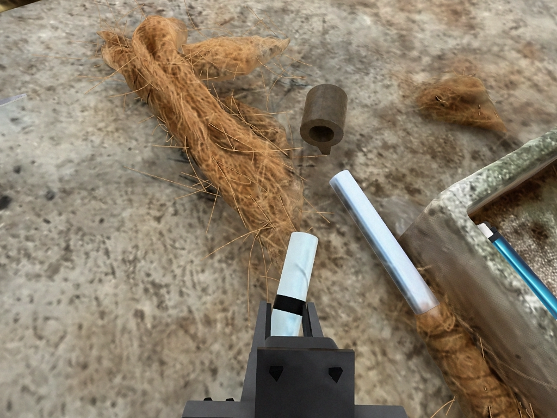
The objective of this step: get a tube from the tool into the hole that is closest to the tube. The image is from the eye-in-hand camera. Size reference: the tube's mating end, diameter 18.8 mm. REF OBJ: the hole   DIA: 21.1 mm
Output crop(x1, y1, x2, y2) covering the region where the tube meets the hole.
crop(190, 50, 480, 340)
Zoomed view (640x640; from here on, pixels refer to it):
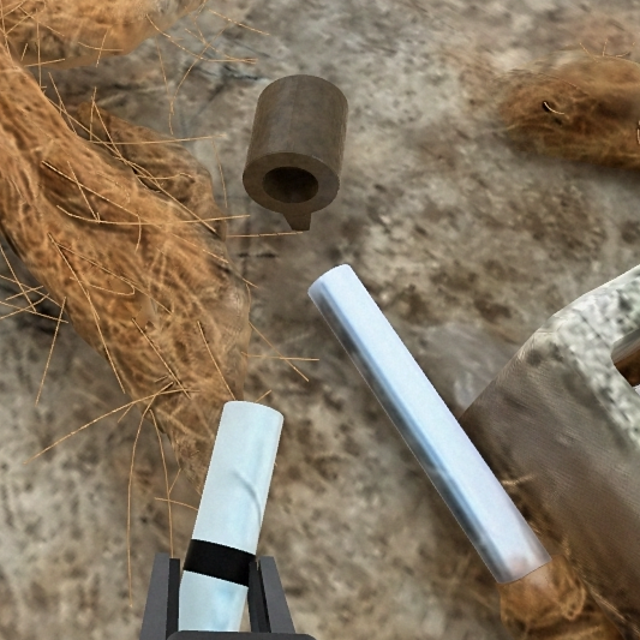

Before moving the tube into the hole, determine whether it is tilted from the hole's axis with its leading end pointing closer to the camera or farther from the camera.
closer

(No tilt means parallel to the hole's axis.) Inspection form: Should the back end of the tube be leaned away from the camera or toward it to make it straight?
The back end should be leaned 3.2° toward the camera.

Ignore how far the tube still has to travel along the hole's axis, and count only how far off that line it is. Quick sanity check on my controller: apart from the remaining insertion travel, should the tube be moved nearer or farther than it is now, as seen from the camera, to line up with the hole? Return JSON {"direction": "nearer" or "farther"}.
{"direction": "farther"}

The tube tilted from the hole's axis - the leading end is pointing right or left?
right

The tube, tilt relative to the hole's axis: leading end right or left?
right
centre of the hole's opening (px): [290, 185]
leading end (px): [254, 411]
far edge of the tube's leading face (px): [252, 419]
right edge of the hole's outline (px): [318, 189]
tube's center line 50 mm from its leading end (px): [216, 575]
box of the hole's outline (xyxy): [261, 166, 318, 203]
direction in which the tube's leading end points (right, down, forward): [0.24, -0.91, 0.34]
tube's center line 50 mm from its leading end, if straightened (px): [227, 577]
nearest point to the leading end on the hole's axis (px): [252, 415]
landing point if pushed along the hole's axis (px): [291, 178]
